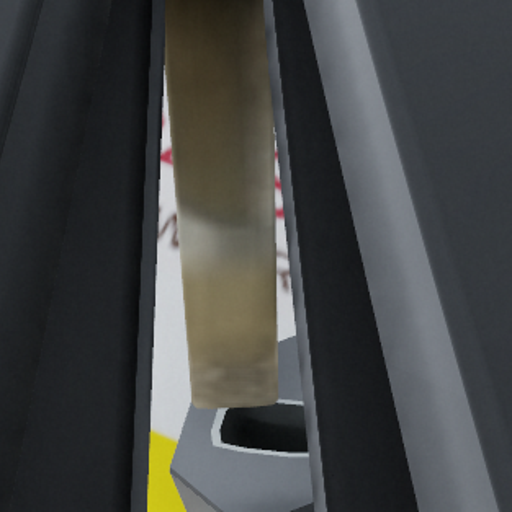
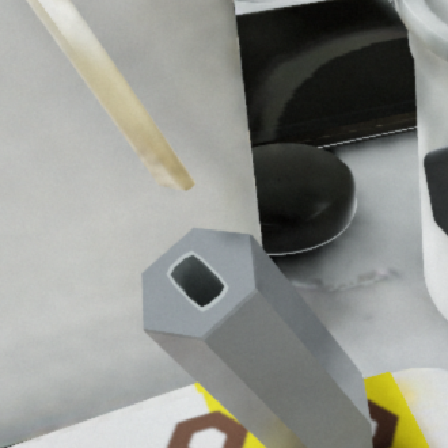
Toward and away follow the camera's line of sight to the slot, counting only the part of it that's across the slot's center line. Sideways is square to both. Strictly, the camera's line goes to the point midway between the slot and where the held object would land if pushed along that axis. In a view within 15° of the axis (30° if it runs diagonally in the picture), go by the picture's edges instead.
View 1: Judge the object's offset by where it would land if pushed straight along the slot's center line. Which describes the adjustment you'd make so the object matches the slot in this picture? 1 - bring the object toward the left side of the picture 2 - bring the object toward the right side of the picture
2
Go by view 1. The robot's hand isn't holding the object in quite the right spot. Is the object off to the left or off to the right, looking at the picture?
It's off to the left.
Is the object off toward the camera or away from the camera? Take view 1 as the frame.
toward the camera
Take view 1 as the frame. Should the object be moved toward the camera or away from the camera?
away from the camera
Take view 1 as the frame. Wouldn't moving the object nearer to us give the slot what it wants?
No
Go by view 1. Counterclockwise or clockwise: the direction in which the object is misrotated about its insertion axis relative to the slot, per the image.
counterclockwise
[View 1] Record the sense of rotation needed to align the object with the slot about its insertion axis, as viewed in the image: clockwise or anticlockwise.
clockwise
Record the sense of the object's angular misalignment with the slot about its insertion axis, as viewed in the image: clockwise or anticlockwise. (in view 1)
anticlockwise
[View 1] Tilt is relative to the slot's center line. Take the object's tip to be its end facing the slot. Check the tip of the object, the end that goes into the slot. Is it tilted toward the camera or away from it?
Away from it
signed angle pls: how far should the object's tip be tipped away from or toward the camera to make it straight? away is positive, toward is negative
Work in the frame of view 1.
-12°
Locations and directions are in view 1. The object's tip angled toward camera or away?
away
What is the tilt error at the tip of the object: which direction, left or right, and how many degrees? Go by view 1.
Left, 9°
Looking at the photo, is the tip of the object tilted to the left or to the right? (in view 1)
To the left.
